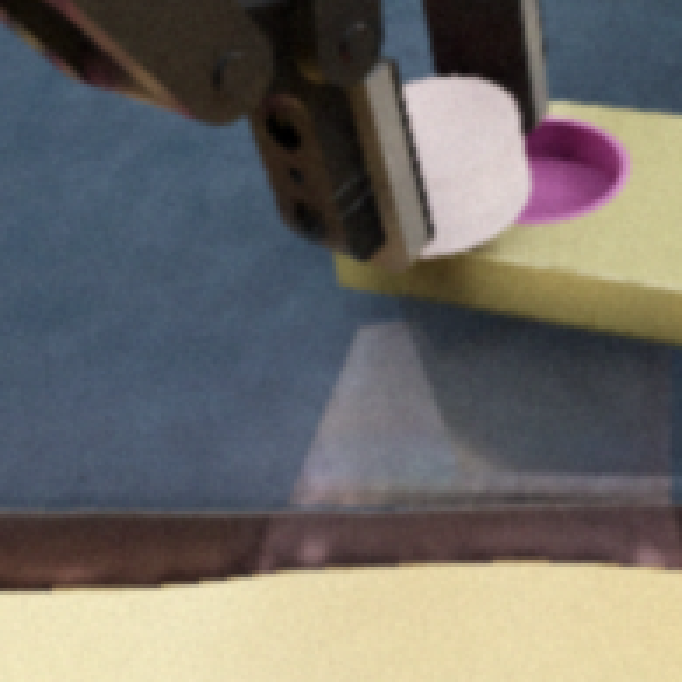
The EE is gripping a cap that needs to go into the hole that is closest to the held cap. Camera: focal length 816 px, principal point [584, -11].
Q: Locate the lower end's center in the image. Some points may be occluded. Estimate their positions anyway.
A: [446, 194]

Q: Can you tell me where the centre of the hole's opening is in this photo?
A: [538, 164]

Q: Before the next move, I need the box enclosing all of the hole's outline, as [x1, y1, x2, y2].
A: [453, 120, 621, 218]

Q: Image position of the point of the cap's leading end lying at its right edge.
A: [530, 180]

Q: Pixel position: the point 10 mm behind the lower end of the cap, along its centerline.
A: [437, 152]

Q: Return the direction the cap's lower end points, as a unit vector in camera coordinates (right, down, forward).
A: [0.10, 0.89, 0.44]

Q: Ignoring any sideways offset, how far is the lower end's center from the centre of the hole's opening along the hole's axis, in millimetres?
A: 3.1 mm

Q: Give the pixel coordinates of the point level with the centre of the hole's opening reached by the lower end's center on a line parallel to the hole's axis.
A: [447, 208]

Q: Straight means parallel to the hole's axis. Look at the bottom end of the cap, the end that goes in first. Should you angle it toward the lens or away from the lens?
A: toward

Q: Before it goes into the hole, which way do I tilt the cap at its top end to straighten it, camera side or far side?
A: Far side

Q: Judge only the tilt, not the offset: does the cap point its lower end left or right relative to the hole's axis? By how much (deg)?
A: Right, 5 degrees

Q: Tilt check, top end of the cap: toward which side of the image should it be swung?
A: Right

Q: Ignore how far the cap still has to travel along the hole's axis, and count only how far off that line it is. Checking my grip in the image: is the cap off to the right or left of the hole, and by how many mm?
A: Left, 18.2 mm

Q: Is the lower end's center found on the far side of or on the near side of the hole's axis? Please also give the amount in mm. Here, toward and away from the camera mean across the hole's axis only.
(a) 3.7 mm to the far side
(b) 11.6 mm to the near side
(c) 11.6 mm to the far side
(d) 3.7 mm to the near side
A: b

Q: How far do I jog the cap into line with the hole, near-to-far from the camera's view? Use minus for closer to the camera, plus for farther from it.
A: +11.6 mm
